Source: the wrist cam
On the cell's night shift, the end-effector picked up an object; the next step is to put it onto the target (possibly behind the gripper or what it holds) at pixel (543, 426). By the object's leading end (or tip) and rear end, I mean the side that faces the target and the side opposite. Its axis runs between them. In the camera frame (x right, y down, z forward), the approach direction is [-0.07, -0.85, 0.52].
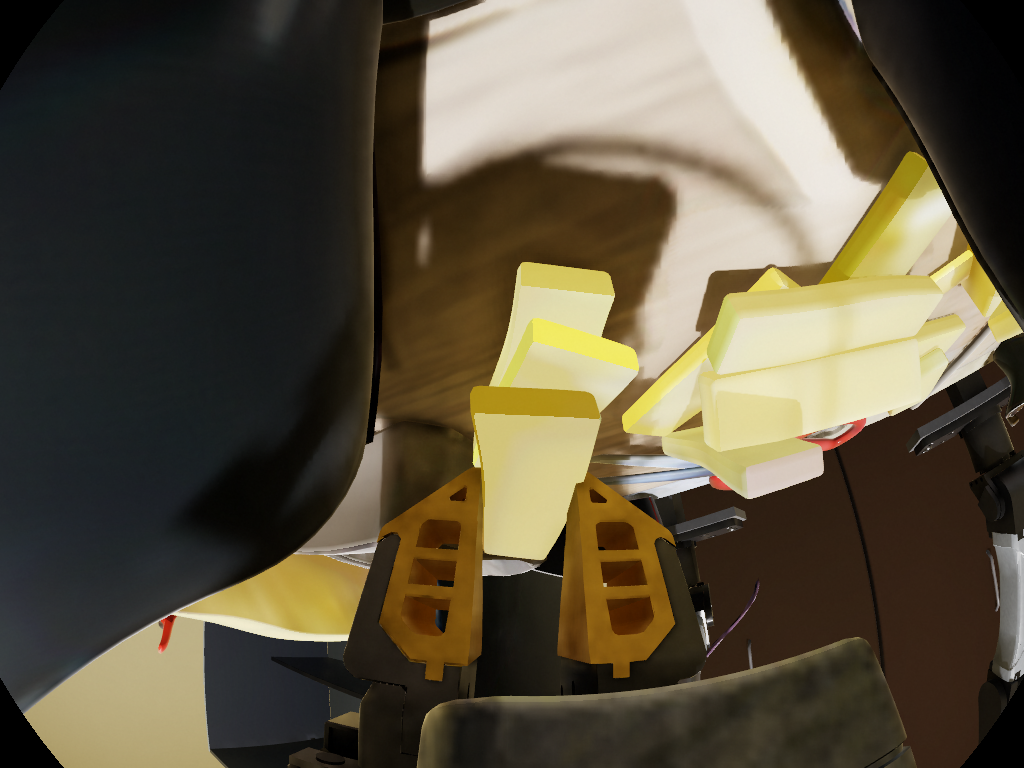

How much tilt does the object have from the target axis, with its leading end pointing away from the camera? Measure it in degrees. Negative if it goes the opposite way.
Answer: 13

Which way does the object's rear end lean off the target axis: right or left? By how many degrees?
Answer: Left, 3 degrees

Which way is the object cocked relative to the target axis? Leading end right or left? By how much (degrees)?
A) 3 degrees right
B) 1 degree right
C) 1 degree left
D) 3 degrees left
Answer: A

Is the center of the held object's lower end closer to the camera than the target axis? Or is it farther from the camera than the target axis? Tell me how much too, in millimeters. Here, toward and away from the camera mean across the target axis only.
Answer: Farther, 20.6 mm

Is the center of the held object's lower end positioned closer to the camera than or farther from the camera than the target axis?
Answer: Farther
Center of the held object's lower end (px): (524,485)
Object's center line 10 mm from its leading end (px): (525,511)
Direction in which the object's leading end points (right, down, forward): [0.01, -0.72, 0.70]
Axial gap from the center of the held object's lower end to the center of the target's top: 11.8 mm
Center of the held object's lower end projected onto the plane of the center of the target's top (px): (521,453)
